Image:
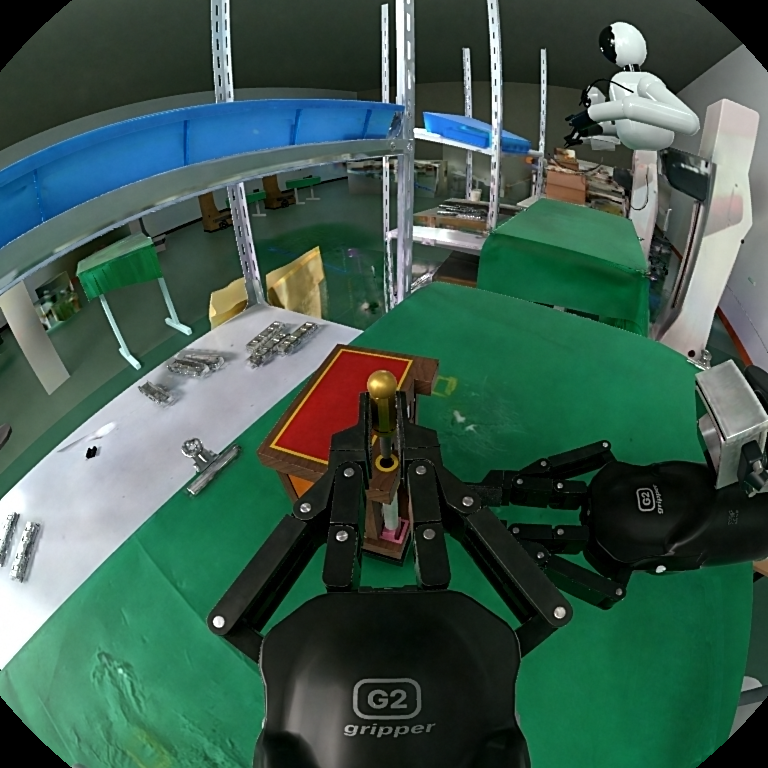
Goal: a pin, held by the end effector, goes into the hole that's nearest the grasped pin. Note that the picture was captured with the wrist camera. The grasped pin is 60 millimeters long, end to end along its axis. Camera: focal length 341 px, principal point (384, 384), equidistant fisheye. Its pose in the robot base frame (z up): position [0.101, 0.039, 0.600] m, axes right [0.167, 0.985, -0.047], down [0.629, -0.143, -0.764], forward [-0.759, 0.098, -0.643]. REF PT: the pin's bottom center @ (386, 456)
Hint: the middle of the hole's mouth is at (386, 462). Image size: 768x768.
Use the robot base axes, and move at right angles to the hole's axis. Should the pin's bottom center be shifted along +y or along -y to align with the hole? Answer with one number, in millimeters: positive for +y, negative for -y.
-0.4
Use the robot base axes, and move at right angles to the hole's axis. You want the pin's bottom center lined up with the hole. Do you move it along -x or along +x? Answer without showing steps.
+x
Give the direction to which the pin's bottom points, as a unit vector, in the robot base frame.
[0.02, -0.01, -1.00]
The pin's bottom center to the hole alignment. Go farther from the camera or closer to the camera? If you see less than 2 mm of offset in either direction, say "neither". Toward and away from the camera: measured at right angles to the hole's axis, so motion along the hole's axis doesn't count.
Closer
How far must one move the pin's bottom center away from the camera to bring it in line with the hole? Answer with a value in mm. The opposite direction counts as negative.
-3.2
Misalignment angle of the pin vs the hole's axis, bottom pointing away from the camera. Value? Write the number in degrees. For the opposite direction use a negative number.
-1
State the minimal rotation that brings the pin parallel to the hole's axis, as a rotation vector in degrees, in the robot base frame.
[0, 1, 0]
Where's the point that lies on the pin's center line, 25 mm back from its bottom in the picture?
(384, 426)
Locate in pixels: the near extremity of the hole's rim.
(387, 467)
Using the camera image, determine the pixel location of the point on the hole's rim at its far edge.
(386, 457)
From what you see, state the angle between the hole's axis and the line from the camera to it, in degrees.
37
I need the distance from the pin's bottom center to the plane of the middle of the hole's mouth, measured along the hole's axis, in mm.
1.1
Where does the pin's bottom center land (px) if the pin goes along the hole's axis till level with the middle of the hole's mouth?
(386, 457)
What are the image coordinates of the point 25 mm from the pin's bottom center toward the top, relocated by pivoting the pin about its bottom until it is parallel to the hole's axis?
(384, 427)
